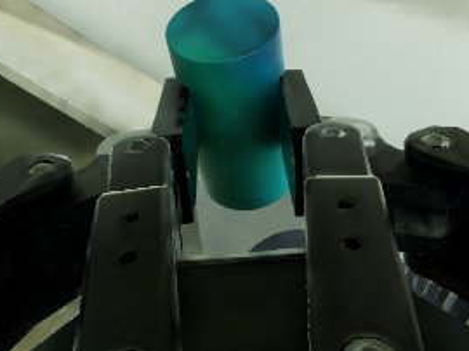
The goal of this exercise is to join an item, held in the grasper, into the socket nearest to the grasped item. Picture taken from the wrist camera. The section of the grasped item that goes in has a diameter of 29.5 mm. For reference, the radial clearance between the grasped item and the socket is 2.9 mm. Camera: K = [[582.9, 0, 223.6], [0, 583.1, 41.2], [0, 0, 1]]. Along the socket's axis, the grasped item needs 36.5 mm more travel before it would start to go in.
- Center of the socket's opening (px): (281, 269)
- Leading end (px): (247, 171)
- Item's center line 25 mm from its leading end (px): (237, 116)
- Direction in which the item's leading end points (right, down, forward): [0.14, 0.78, 0.62]
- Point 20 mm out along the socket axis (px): (257, 225)
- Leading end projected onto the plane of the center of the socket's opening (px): (290, 254)
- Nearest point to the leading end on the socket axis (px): (236, 186)
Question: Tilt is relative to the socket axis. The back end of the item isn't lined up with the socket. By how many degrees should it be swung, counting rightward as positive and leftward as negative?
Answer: -10.8°
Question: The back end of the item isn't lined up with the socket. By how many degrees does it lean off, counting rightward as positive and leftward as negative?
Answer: +10.8°
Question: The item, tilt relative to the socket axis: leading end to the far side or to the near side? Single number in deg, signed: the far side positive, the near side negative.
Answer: 19.6
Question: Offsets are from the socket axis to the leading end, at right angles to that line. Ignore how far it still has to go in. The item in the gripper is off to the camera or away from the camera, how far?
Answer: Away from the camera, 4.0 mm.
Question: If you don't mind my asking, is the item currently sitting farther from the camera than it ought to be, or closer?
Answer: farther
